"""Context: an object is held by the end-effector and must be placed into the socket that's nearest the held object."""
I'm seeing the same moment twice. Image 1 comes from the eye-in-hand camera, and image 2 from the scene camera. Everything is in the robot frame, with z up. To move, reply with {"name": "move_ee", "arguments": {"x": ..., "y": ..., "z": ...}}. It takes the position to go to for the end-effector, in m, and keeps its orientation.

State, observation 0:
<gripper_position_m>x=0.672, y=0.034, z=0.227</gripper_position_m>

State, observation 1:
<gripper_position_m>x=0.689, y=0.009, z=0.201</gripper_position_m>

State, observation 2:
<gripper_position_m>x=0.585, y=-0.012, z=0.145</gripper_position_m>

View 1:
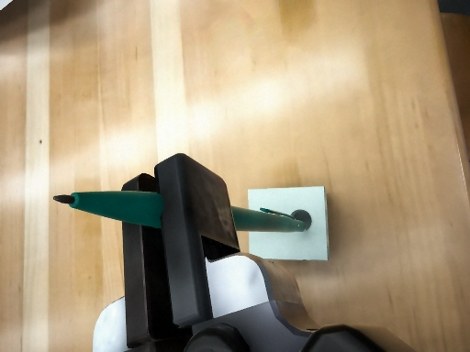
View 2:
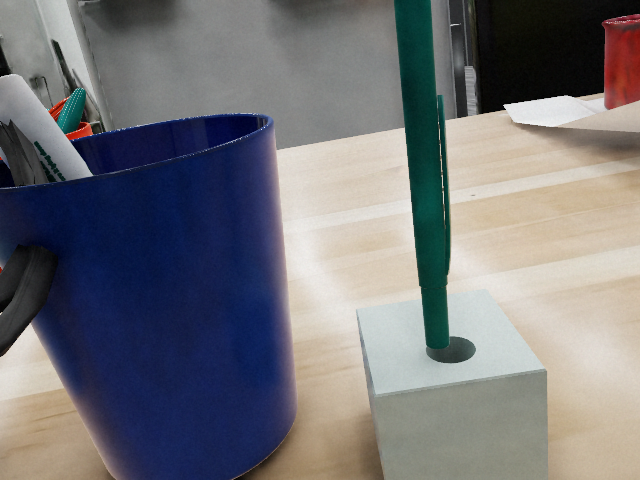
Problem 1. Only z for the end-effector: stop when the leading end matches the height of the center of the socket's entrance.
{"name": "move_ee", "arguments": {"x": 0.585, "y": -0.012, "z": 0.143}}
